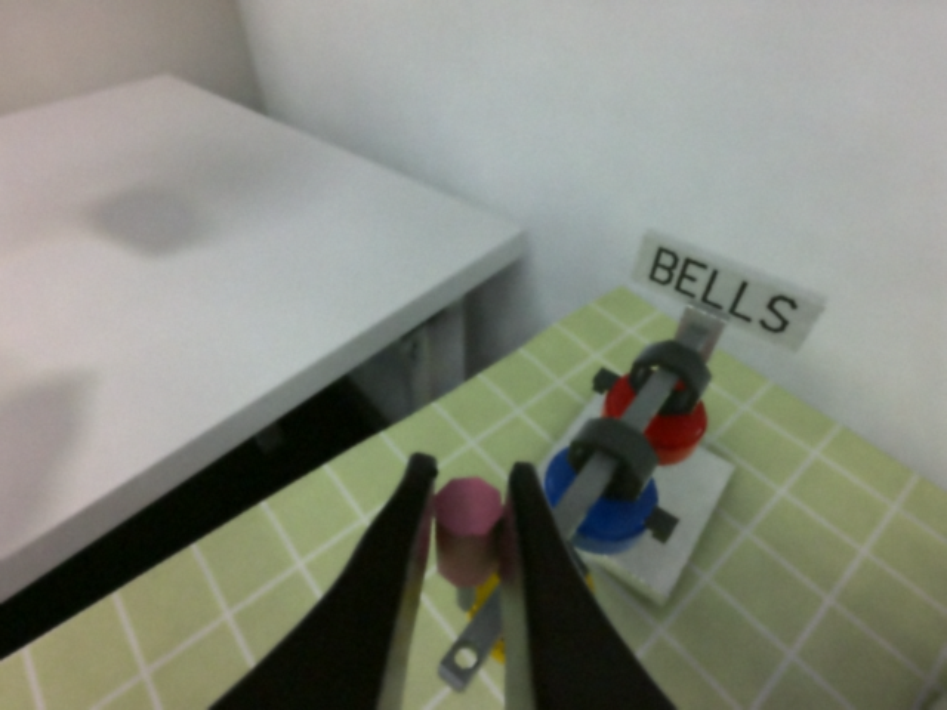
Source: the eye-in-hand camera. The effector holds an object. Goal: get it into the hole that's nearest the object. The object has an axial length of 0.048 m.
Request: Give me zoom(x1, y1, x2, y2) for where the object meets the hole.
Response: zoom(390, 540, 540, 690)
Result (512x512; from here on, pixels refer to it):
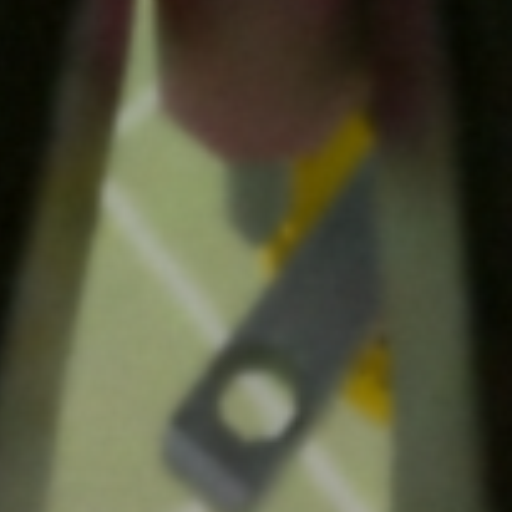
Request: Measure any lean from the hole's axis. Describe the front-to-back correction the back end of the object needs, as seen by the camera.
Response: Leaning toward the camera
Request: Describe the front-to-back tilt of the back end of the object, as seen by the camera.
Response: Leaning away from the camera
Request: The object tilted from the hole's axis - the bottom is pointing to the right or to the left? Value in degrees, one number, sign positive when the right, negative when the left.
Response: 0
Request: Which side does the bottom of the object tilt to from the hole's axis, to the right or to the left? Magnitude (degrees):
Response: 0°
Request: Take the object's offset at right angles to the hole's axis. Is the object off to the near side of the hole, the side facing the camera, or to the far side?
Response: far
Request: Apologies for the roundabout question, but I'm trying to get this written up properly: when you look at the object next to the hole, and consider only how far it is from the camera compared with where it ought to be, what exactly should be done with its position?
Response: Move it closer to the camera
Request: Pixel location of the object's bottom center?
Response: (257, 236)
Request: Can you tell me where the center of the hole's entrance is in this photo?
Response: (258, 392)
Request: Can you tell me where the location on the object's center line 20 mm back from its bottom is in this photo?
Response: (260, 106)
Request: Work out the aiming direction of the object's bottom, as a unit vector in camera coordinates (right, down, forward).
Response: [-0.02, 0.77, 0.63]
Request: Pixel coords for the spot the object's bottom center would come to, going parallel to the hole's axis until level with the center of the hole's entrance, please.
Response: (256, 274)
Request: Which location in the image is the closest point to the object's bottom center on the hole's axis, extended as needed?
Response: (258, 358)
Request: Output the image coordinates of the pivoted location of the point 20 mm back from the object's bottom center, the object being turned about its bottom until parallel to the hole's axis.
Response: (258, 140)
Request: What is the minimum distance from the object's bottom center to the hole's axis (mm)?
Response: 9
